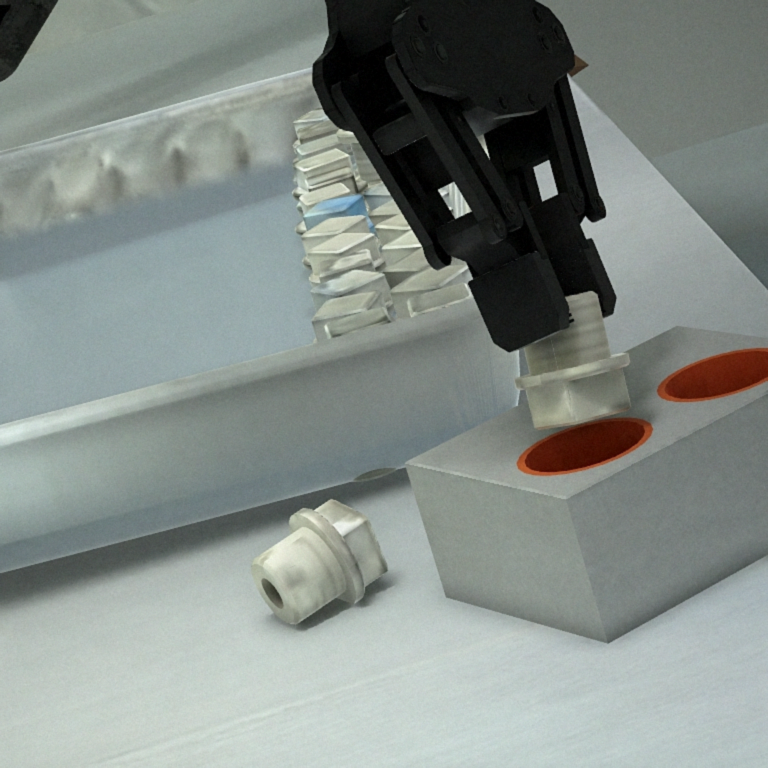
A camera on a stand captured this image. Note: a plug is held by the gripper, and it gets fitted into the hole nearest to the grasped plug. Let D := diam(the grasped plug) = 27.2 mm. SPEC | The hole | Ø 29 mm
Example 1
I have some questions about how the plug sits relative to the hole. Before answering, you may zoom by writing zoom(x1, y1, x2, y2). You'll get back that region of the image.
zoom(490, 300, 710, 520)
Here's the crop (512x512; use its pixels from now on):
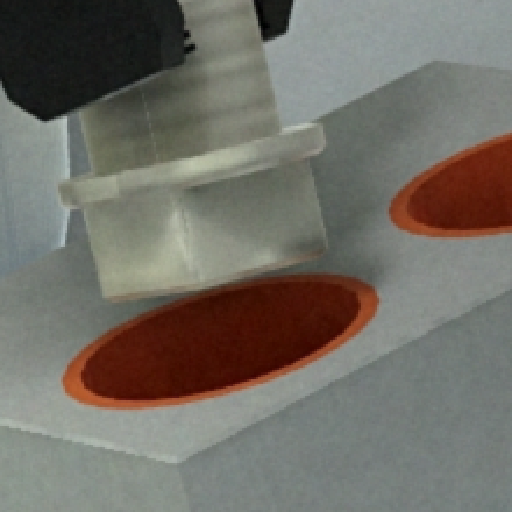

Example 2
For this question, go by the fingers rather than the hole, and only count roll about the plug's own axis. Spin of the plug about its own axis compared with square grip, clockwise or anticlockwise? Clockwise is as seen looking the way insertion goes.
clockwise

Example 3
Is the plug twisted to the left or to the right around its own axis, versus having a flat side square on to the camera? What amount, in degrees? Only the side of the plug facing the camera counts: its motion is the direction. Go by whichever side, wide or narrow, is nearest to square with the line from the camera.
right, 35 deg

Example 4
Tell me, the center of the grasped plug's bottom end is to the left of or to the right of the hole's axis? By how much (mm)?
right, 1.4 mm

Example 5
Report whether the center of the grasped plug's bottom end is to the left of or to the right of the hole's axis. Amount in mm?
right, 1.4 mm

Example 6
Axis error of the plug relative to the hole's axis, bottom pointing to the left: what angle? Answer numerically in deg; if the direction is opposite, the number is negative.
3

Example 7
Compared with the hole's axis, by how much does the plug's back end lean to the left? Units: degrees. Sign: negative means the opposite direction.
-3

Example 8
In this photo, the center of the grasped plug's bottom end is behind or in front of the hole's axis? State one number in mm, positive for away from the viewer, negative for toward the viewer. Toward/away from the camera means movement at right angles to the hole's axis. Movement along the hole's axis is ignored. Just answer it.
0.7

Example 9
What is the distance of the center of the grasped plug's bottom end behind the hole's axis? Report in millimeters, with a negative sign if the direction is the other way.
0.7

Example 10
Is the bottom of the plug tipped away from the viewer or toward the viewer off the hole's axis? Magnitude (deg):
toward, 15 deg

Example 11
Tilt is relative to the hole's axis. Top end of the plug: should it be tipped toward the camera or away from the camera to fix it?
toward
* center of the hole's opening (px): (220, 340)
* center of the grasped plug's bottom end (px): (217, 279)
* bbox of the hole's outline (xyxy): [80, 281, 361, 400]
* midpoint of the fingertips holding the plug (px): (174, 101)
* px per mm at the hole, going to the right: 9.9
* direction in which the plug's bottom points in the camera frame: [0.23, 0.97, 0.03]
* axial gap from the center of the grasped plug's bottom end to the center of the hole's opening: 6.0 mm
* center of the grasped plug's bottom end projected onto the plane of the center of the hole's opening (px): (232, 334)
